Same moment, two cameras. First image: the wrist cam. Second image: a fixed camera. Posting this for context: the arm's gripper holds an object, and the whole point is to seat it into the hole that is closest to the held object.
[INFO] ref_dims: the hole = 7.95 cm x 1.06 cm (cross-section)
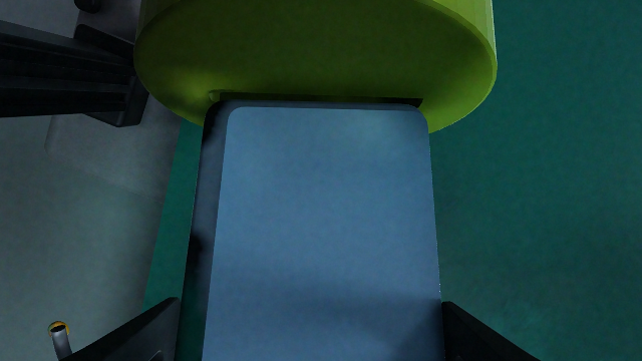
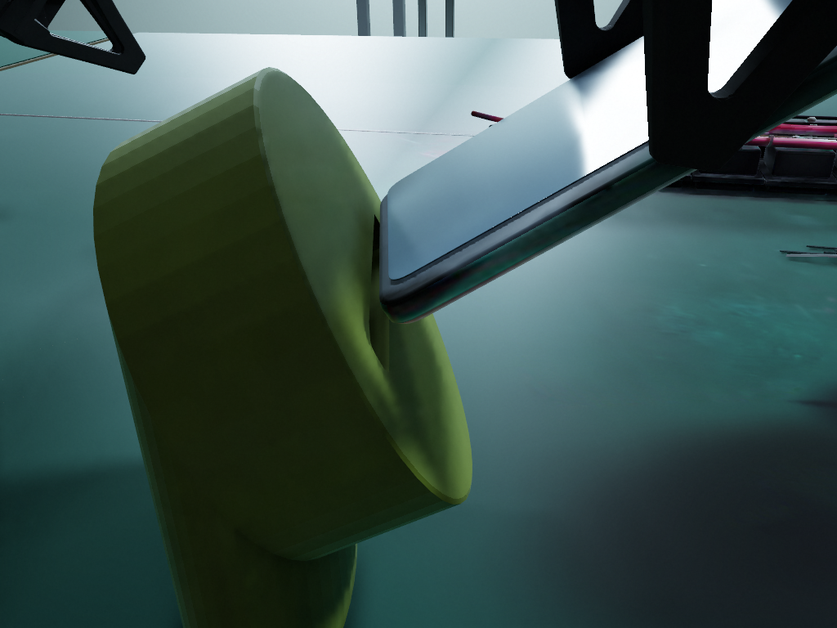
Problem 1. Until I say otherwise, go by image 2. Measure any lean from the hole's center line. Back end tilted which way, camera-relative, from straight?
Toward the camera.
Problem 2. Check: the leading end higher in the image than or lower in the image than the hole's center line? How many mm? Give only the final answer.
6 mm higher
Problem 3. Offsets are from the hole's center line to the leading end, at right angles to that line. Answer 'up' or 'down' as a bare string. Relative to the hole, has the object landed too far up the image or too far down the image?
up
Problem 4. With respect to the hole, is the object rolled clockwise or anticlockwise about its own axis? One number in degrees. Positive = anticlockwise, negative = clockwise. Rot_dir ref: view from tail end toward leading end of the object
0
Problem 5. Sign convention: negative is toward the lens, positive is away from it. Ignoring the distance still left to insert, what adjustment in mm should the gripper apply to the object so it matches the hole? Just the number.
2
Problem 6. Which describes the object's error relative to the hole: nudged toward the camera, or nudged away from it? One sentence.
It's nudged toward the camera.
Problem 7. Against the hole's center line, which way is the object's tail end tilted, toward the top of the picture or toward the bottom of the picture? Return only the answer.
up
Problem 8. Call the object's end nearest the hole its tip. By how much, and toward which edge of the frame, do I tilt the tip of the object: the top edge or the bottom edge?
5° toward the top edge
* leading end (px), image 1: (316,104)
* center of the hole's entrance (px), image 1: (315,101)
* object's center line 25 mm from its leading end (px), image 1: (314,170)
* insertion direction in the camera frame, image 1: [0.03, -0.98, 0.22]
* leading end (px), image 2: (383,255)
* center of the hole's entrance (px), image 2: (380,282)
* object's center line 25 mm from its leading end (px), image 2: (464,209)
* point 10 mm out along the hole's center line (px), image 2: (413,267)
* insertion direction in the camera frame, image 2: [-0.90, 0.39, 0.18]
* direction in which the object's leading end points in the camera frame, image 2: [-0.86, 0.47, 0.21]
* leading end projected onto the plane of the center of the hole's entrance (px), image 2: (369,262)
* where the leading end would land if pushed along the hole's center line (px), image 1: (316,93)
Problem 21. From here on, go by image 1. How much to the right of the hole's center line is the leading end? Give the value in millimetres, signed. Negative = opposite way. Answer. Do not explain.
0
